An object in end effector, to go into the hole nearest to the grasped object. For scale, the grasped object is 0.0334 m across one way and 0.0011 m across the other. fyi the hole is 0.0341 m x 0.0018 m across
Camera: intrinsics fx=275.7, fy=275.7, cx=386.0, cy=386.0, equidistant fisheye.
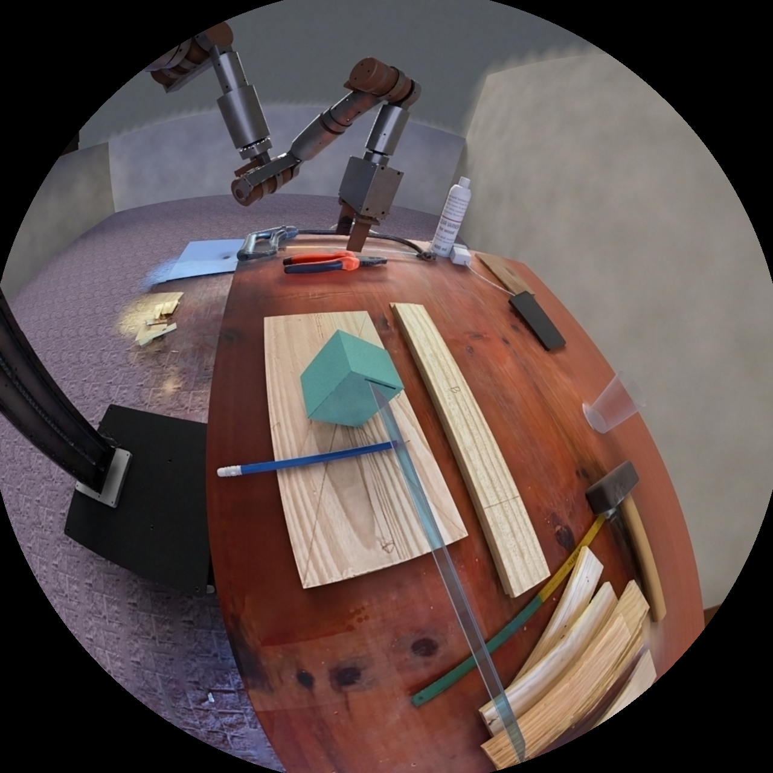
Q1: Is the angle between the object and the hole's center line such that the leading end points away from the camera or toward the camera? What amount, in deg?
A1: 0°

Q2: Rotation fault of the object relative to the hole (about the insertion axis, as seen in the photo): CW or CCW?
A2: CW

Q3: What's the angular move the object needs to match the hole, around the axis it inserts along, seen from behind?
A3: 22 degrees counterclockwise

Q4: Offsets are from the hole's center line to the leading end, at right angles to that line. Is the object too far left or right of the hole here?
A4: left

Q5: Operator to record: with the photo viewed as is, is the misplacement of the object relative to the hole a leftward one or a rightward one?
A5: Leftward

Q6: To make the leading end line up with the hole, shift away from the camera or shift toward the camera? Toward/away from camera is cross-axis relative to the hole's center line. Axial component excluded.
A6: Toward

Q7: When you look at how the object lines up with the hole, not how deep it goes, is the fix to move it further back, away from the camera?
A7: No
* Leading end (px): (378, 391)
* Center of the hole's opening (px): (381, 384)
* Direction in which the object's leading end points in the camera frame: [-0.31, -0.77, 0.56]
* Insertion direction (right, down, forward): [-0.32, -0.77, 0.56]
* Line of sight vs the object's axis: 56°
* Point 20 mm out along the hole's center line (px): (389, 405)
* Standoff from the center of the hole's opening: 3.8 mm
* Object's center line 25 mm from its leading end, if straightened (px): (389, 418)
